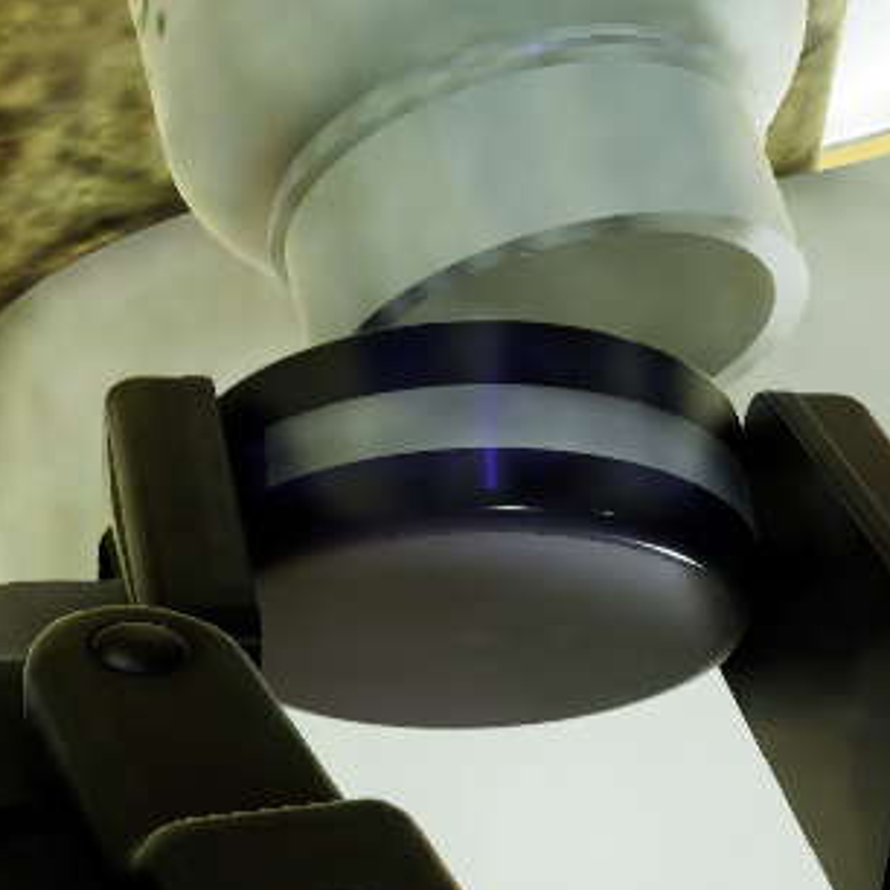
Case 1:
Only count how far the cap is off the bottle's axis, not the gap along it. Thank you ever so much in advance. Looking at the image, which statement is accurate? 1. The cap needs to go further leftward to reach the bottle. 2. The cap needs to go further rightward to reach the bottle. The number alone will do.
2
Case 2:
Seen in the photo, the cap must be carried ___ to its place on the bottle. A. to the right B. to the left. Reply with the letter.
A
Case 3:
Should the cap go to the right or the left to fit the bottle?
It should go to the right.
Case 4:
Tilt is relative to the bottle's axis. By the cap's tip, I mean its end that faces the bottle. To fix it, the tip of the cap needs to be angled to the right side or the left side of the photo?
It needs to be angled to the left side.
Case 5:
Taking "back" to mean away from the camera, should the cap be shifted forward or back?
forward
